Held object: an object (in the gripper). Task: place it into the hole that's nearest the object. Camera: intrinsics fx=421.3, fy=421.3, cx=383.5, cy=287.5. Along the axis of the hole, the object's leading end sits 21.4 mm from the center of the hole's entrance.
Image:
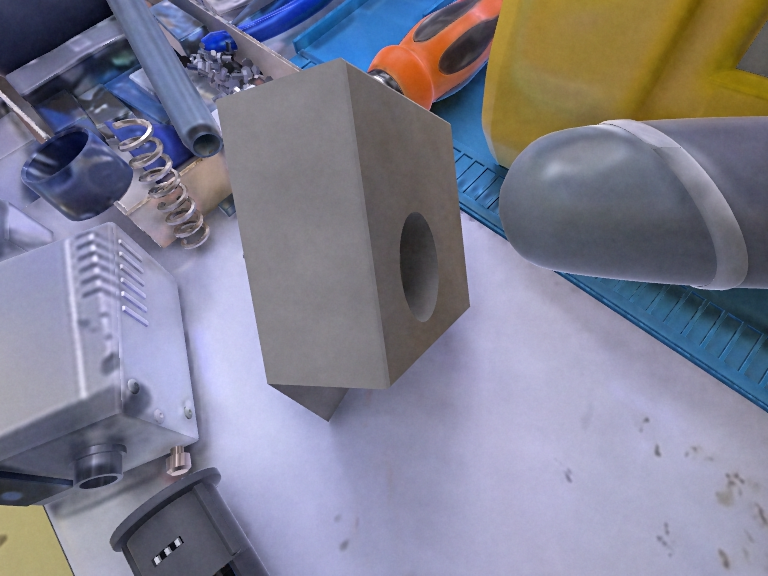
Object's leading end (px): (501, 200)
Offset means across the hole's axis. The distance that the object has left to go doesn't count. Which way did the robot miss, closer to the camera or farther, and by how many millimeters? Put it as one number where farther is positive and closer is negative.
-11.5 mm
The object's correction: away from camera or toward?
Away from the camera.
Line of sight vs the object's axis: 81 degrees
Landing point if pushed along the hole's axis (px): (397, 215)
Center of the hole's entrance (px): (421, 266)
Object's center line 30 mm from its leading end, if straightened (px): (695, 172)
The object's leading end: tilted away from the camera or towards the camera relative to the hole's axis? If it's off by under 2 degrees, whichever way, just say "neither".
neither
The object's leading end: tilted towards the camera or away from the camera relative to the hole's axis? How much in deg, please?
Towards, 1 degree
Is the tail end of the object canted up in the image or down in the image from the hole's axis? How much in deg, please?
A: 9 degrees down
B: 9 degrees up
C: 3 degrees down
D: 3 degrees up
A
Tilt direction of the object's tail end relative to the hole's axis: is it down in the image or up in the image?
Down
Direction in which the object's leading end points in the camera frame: [-0.92, -0.10, 0.39]
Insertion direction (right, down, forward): [-0.90, 0.06, 0.42]
